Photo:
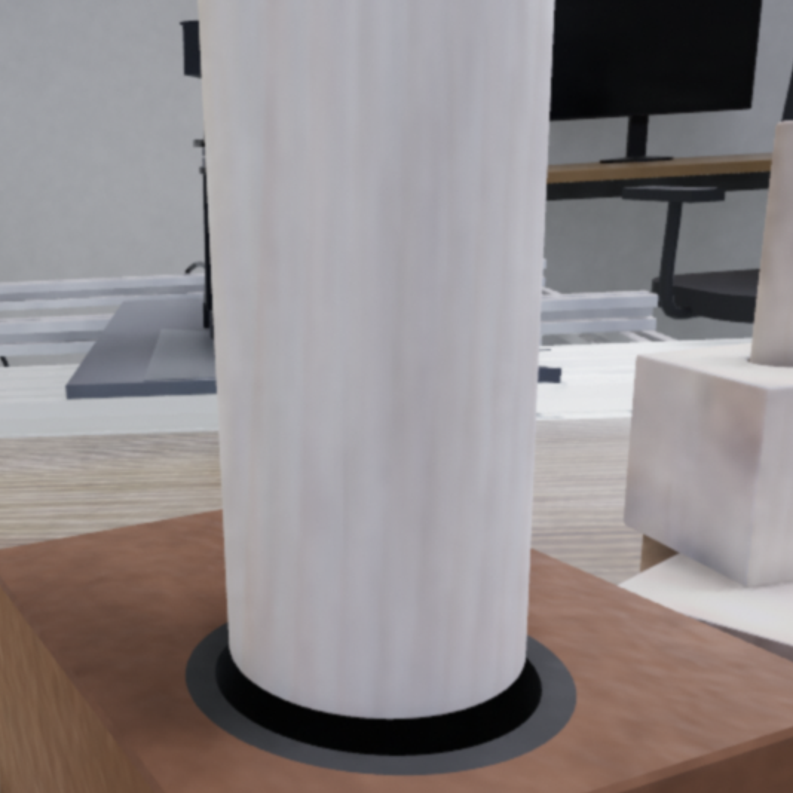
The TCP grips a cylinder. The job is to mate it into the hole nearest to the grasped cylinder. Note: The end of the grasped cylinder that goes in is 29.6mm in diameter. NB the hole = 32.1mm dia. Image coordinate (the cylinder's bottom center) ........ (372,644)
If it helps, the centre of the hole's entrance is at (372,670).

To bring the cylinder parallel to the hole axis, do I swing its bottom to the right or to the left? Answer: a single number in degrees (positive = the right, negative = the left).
0
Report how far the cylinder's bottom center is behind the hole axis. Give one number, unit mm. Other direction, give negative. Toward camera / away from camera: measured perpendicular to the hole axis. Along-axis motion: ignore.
2.1
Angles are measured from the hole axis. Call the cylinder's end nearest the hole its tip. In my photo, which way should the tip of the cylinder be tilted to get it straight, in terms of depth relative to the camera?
Toward the camera
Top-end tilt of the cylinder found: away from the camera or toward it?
The top end is tilted 2° toward the camera.
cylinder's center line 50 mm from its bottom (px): (372,140)
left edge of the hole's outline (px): (216,662)
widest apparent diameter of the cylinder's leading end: 296 px
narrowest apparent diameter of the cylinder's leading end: 134 px
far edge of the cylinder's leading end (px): (373,585)
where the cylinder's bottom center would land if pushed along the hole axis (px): (372,661)
